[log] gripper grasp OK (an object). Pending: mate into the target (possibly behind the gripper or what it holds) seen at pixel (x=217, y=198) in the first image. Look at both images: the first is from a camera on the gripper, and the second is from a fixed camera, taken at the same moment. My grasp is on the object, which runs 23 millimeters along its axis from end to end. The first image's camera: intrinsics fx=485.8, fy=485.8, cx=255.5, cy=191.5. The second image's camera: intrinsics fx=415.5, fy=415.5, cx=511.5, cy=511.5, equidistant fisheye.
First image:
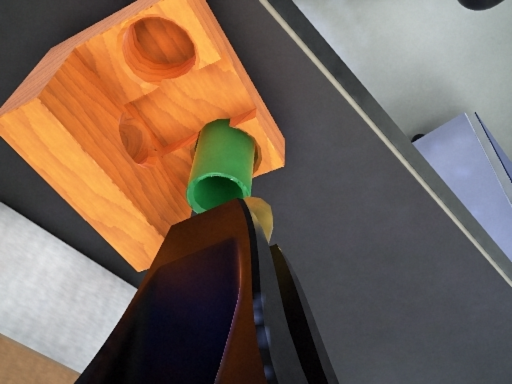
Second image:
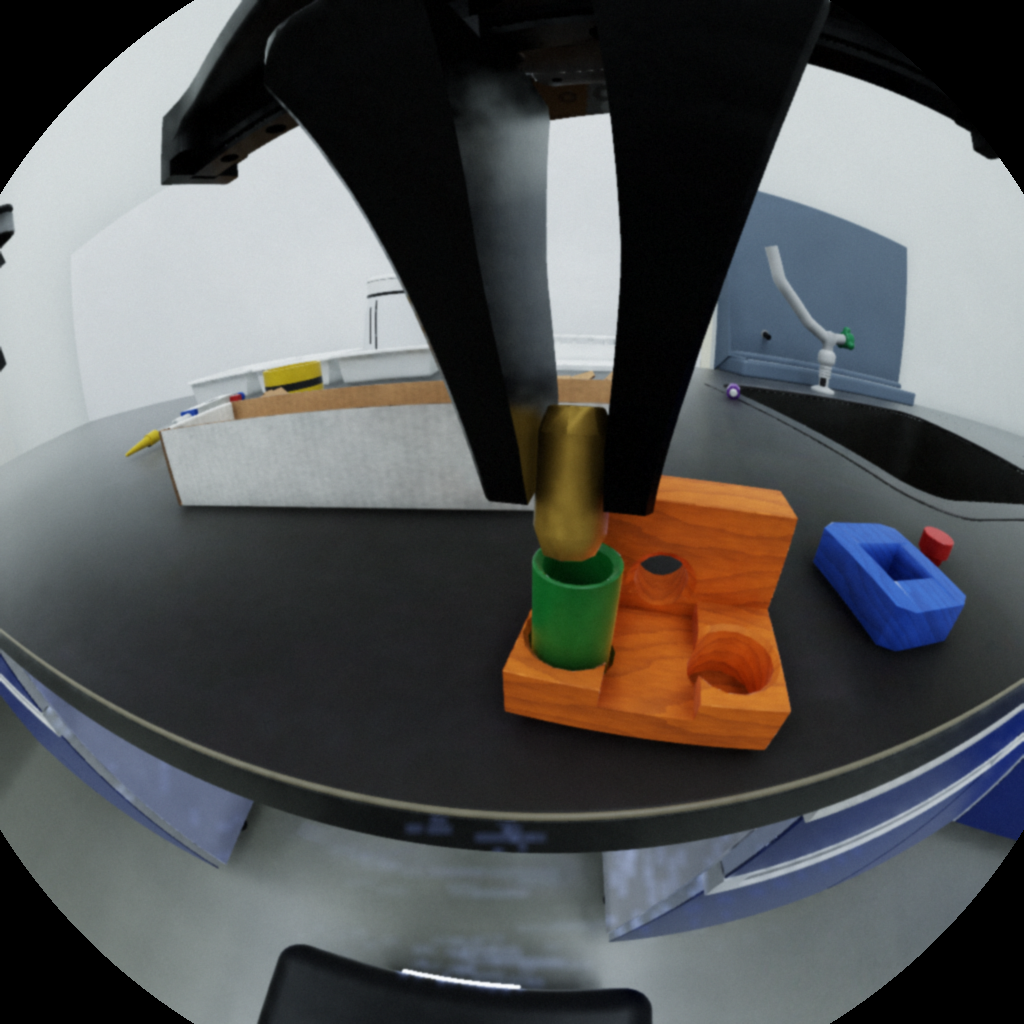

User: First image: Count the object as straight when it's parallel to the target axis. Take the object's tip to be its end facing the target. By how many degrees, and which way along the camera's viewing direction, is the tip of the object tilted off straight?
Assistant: 8.1° toward the camera
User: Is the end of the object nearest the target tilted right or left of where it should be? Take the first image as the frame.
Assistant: right
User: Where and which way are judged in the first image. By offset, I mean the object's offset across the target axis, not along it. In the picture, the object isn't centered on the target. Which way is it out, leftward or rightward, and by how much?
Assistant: Rightward, 10 mm
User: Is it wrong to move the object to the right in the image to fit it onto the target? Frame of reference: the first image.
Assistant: Yes
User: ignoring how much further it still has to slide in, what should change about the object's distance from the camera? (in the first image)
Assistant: make it farther
